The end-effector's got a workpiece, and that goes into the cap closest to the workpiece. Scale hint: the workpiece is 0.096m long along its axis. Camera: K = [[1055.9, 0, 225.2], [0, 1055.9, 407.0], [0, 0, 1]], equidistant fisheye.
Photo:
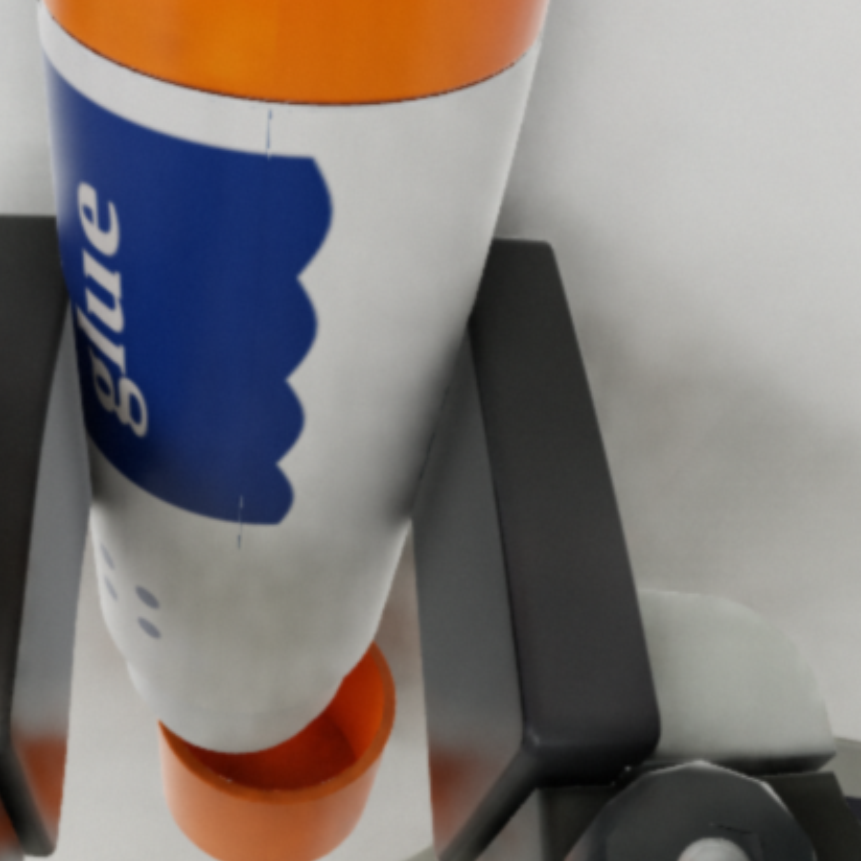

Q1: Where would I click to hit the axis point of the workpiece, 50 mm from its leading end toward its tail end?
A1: (262, 346)
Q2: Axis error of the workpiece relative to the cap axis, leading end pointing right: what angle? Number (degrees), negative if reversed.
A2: -1
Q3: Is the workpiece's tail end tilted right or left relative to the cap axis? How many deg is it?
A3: Right, 1°
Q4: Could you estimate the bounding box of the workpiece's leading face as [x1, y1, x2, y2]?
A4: [138, 582, 330, 752]
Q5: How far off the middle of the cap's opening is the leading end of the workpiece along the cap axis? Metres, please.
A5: 0.005 m
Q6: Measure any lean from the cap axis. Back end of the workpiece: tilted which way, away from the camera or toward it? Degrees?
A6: Toward the camera, 4°
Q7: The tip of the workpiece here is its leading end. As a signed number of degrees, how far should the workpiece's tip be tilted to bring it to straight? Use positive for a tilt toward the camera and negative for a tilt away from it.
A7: +4°
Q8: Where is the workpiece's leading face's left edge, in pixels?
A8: (139, 654)
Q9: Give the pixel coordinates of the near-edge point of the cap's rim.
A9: (269, 791)
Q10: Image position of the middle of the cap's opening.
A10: (276, 692)
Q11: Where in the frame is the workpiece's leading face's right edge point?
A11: (330, 672)
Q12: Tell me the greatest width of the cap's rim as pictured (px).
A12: 217 px
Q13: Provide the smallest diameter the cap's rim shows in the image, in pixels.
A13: 187 px
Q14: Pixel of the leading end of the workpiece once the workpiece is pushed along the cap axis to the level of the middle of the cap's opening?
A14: (233, 684)
